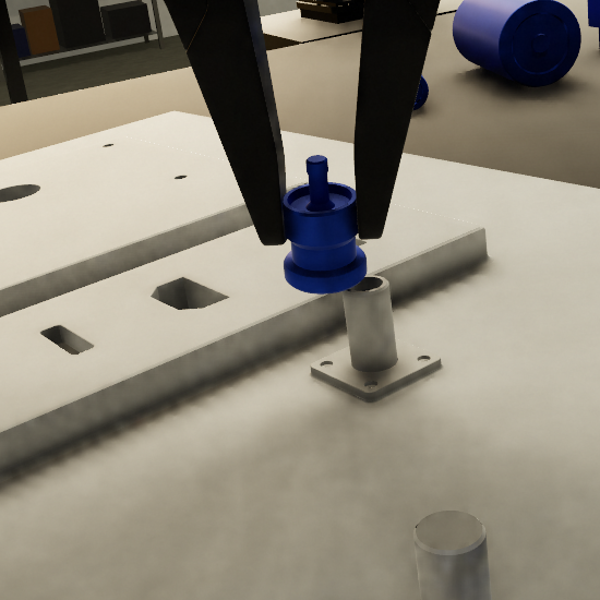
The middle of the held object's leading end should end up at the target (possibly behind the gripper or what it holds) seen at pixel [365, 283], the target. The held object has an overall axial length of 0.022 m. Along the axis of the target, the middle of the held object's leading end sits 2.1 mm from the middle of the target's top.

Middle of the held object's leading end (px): x=325, y=274
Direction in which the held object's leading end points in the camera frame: [0.10, 0.88, 0.47]
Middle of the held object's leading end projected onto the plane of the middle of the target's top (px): x=327, y=285
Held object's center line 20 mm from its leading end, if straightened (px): x=310, y=165
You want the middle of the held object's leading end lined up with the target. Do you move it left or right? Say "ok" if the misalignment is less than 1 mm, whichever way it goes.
Right
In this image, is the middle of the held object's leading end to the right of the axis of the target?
No
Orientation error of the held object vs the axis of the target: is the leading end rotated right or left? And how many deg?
Left, 3°
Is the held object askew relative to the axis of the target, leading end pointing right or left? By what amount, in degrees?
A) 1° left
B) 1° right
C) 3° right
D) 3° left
D
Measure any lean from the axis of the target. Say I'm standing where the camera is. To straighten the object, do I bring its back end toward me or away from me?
Away
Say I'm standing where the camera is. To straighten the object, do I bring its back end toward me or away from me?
Away
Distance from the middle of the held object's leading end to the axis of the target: 7 mm
